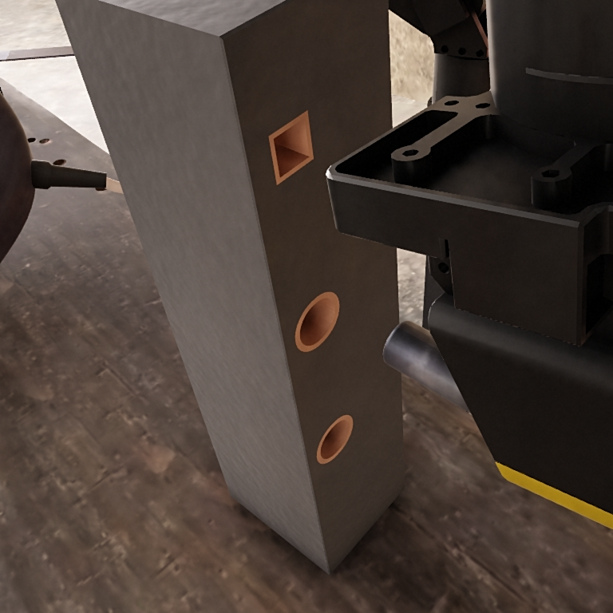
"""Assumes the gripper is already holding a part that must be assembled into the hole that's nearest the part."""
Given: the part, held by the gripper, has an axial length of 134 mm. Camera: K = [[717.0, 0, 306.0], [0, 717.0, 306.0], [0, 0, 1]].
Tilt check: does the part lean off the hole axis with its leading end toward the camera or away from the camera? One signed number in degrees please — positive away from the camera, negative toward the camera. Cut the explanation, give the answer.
-1
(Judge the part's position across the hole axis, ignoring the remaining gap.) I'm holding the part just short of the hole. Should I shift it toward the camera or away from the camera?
I should shift it toward the camera.
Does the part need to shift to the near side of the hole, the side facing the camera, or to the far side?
near
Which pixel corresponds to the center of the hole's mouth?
[317, 322]
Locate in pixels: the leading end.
[396, 341]
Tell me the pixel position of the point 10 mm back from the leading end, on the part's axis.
[425, 357]
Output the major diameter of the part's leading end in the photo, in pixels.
49
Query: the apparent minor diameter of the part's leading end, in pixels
20
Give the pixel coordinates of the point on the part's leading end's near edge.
[387, 336]
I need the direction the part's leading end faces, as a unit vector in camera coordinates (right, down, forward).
[-0.75, -0.42, 0.52]
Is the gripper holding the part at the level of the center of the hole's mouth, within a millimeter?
No
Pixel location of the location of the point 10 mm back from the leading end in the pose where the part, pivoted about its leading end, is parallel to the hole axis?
[425, 357]
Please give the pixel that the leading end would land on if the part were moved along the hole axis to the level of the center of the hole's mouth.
[330, 306]
